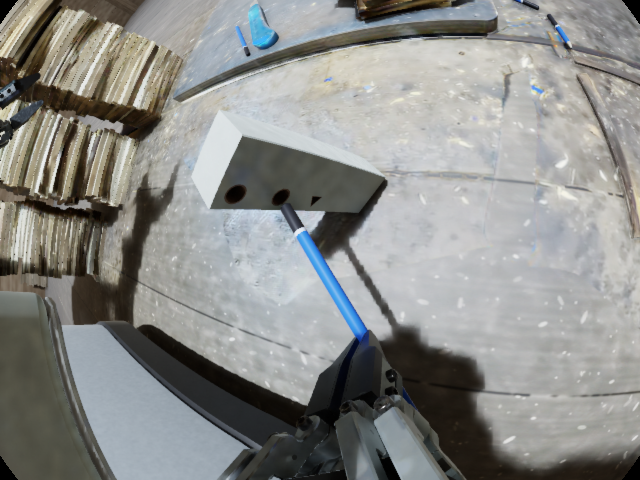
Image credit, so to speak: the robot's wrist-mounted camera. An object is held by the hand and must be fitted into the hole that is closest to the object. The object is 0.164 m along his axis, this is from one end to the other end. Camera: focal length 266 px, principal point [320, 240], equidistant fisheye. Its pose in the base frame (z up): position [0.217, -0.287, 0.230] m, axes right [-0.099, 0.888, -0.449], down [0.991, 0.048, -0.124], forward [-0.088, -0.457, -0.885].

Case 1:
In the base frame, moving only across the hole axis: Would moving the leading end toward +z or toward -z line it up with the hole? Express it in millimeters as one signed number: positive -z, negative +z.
-5.4
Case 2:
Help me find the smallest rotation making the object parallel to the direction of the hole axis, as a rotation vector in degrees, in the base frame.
[1, -1, 9]
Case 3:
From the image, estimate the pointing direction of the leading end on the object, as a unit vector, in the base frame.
[-0.78, -0.63, 0.03]
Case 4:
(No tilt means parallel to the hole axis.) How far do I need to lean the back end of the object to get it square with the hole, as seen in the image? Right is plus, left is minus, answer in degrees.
8°
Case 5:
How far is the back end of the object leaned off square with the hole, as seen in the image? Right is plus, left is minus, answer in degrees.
-8°
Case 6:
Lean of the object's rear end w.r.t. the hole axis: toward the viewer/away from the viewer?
away
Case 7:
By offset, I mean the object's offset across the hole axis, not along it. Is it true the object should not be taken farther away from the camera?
Yes
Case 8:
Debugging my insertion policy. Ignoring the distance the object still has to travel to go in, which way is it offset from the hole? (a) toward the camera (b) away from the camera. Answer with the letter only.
b
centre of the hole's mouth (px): [280, 197]
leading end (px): [284, 205]
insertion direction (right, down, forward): [-0.60, -0.70, 0.40]
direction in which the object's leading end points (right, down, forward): [-0.50, -0.80, 0.33]
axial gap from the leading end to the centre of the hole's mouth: 2.0 mm
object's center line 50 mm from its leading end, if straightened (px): [335, 265]
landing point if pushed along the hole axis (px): [282, 203]
